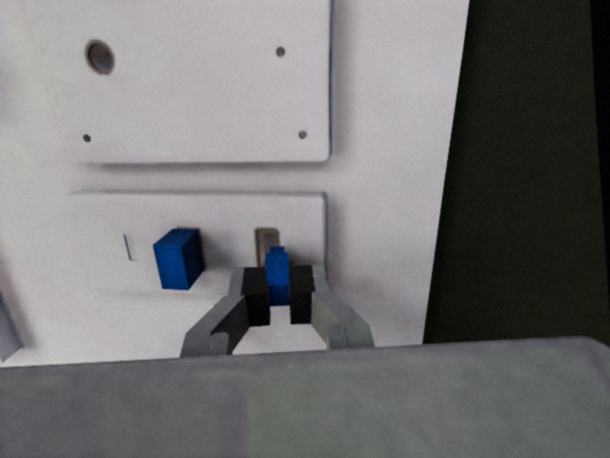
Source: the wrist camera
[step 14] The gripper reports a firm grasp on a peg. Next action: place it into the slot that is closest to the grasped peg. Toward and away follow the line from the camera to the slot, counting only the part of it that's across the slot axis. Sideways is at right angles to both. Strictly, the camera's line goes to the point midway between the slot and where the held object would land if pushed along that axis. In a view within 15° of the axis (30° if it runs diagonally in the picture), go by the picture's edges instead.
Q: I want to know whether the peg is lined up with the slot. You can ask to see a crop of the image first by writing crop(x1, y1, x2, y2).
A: crop(210, 190, 330, 310)
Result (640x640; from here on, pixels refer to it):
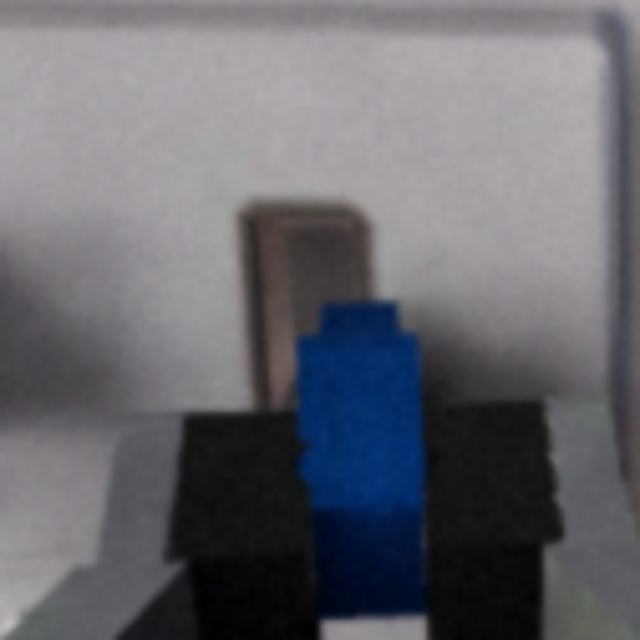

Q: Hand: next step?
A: Tilt the peg's rear end 9° left and 4° away from the camera, pivoting on its leading end. Move the peg 7 mm left and 3 mm toward the camera. Then guide it straight in.
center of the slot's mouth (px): (309, 327)
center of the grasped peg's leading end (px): (365, 396)
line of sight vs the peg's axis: 28°
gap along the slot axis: 2 mm
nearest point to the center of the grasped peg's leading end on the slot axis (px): (304, 338)
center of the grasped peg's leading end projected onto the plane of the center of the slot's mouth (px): (369, 384)
